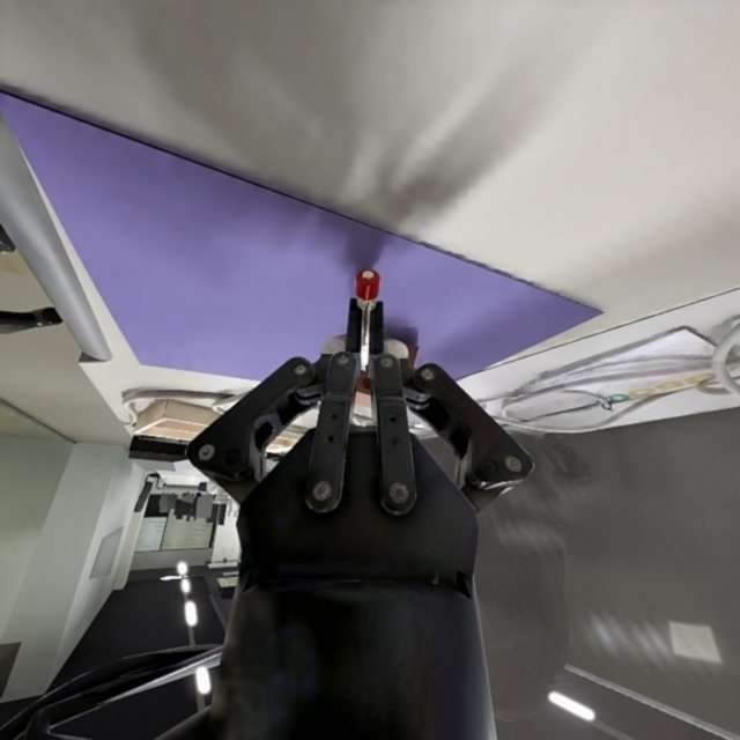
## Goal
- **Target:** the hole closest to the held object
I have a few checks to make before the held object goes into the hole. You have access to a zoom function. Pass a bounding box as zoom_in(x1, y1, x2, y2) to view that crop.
zoom_in(290, 310, 410, 430)
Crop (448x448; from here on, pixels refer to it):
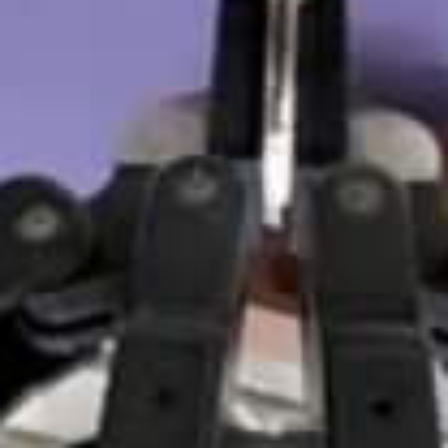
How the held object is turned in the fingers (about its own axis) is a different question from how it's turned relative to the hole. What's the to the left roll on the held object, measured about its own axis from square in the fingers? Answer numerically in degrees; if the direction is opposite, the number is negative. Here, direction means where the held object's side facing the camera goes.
17
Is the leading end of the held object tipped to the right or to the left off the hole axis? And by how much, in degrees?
left, 9°
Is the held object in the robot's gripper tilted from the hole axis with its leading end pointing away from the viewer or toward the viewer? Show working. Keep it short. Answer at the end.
Leading end at (271, 222)
50 mm back along its center line: (281, 36)
If it were straight, that would be at (240, 88)
The difference has a component of 46.5 px away from the viewer
At about 5.88 px/mm, that's 46.5 / 5.88 = 7.9 mm
Its back end leans asin(7.9 / 50) = 9° that way, so its leading end points toward the viewer
=> toward
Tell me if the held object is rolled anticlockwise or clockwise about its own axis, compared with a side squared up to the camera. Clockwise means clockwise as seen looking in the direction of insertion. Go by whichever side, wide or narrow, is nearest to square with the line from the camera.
clockwise
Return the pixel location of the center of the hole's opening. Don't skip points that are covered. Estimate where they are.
(291, 272)
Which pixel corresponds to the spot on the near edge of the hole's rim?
(296, 295)
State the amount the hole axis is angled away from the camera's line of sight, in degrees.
21°
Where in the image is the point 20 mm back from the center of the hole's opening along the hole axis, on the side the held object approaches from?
(283, 235)
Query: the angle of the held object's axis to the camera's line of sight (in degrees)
34°
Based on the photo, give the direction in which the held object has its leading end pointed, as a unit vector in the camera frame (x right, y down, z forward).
[-0.05, 0.55, 0.83]
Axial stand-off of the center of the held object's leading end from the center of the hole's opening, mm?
26.5 mm
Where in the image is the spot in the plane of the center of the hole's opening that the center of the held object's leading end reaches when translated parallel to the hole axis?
(283, 272)
